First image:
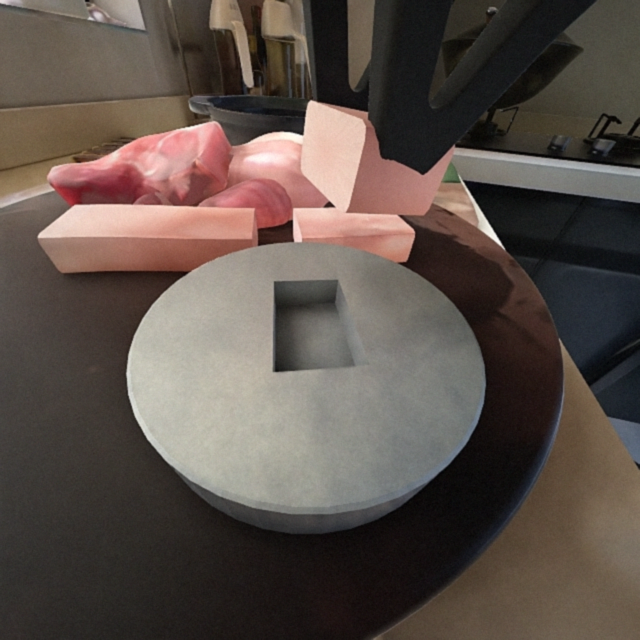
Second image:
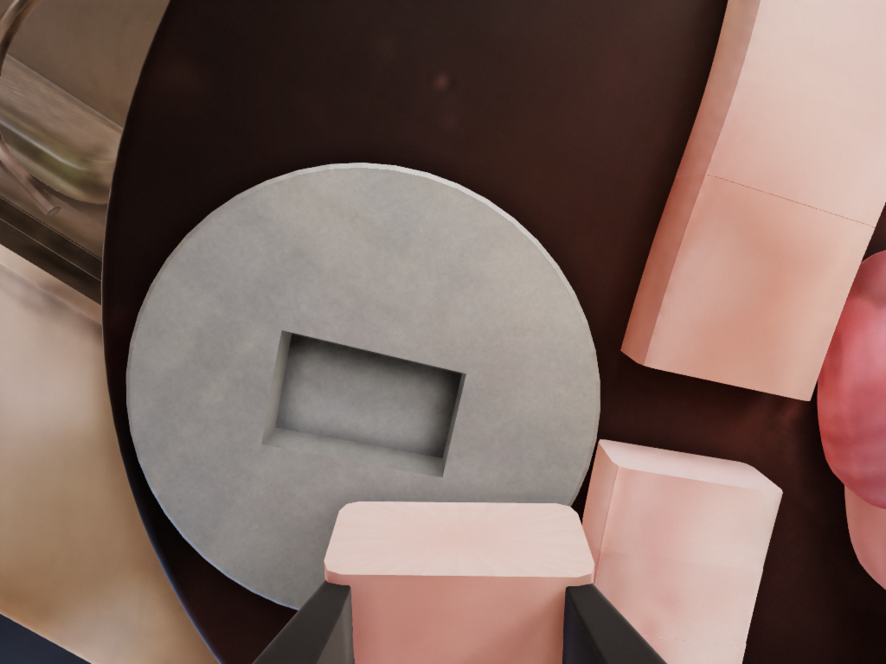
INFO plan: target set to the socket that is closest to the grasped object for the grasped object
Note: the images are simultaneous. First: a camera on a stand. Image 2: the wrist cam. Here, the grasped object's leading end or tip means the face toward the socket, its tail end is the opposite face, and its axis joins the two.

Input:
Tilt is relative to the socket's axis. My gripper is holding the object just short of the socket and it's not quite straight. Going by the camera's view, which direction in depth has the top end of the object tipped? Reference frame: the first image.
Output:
Away from the camera
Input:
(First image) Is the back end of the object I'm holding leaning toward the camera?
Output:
No.
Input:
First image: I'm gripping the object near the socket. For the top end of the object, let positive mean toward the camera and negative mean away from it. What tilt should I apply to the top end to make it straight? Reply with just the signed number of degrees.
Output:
2
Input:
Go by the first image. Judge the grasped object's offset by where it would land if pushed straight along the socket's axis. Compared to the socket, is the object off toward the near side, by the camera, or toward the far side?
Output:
Toward the far side, 26 mm.
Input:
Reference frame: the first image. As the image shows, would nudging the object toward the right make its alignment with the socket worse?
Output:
Yes
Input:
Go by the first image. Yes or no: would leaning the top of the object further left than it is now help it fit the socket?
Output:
yes
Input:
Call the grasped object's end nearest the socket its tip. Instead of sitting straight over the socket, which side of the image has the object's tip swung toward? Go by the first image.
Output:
Left
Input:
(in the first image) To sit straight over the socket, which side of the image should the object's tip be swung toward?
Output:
Right
